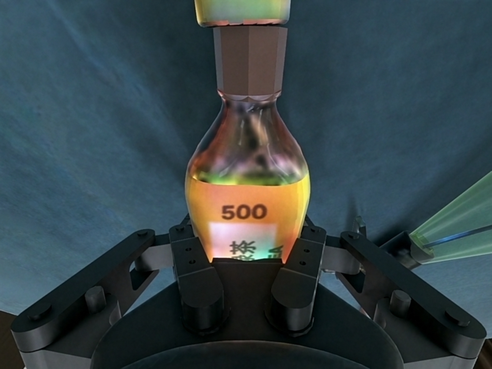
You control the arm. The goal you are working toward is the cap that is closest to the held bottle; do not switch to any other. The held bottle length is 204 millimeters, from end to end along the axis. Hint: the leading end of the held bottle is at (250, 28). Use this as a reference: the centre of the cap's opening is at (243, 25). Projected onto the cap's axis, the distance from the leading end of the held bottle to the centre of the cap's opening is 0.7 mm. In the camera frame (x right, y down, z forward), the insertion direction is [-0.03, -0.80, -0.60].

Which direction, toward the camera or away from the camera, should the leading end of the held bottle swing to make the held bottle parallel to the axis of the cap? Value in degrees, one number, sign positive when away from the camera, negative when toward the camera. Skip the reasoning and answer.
-1
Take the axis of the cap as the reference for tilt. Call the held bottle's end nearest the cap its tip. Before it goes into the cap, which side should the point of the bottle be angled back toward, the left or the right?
It should be angled back toward the left.
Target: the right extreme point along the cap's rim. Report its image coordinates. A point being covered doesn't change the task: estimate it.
(282, 24)
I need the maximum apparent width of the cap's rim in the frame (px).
79 px
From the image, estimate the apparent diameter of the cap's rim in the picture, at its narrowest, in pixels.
3 px
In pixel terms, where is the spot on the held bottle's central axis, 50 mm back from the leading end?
(248, 150)
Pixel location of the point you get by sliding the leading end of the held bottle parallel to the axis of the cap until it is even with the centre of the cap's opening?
(250, 25)
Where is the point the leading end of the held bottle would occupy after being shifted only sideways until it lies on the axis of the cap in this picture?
(243, 28)
